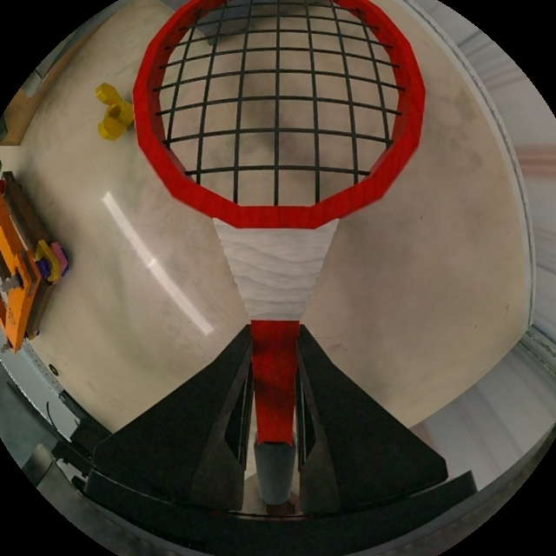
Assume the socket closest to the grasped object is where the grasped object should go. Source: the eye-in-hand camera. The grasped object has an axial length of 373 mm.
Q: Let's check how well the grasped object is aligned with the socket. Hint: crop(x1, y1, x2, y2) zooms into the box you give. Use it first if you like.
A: crop(220, 440, 320, 540)
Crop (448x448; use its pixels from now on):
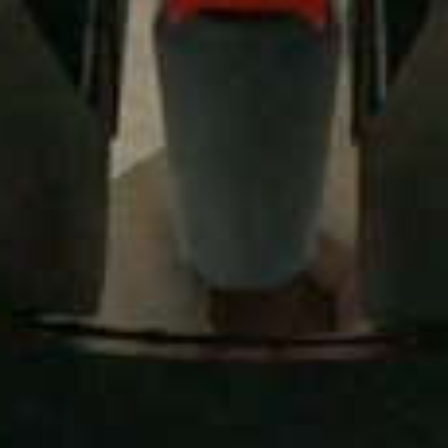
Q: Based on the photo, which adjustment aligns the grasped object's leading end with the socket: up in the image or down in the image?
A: down
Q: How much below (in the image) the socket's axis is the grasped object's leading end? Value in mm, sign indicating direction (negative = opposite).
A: -12.9
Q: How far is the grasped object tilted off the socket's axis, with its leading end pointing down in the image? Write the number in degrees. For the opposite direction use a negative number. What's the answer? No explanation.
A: +7.9
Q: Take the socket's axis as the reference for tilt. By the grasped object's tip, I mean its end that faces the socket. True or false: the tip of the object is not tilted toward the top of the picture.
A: True
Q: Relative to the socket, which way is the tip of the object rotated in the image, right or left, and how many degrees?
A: Right, 3.1 degrees
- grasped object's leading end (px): x=248, y=236
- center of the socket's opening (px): x=281, y=300
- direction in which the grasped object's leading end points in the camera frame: [-0.01, 0.98, 0.21]
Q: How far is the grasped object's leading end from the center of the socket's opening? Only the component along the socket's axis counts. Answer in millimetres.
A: Unclear when looking along the axis: roughly 0 to 14 mm. A side view would settle it.
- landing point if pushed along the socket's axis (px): x=246, y=242
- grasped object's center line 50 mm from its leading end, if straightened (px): x=266, y=162
